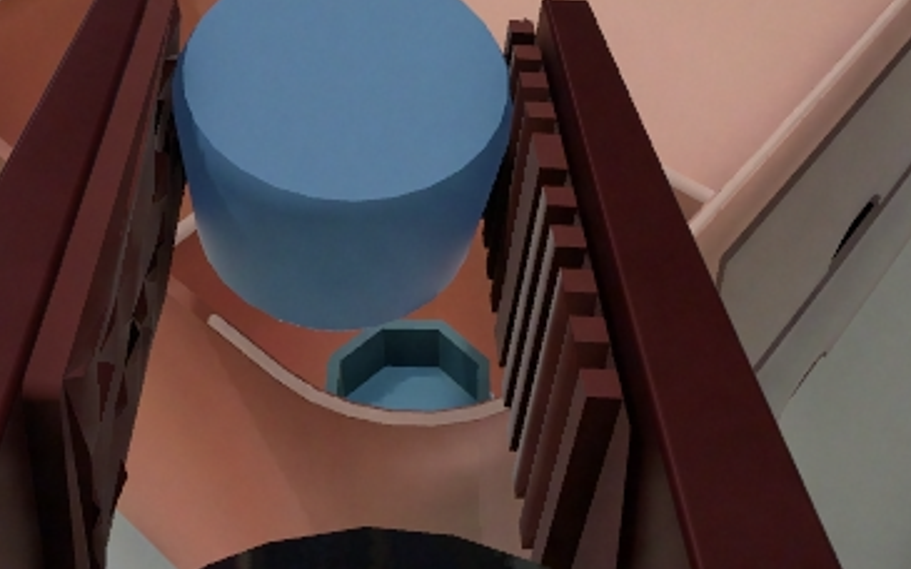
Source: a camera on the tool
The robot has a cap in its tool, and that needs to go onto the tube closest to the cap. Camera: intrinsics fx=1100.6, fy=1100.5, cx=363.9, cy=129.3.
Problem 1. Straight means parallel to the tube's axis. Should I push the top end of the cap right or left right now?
Left
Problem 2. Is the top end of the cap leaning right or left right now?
Right
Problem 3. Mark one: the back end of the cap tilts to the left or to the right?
right
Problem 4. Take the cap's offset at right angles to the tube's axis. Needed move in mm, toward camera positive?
-2.8 mm
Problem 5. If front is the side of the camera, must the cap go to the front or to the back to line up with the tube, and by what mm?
To the back, 2.8 mm.
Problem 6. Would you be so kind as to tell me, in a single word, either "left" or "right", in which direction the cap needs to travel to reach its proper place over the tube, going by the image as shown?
right
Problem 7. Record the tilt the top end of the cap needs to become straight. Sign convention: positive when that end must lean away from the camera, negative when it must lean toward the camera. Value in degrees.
8°
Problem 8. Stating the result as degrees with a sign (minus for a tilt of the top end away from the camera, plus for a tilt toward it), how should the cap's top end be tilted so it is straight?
-8°
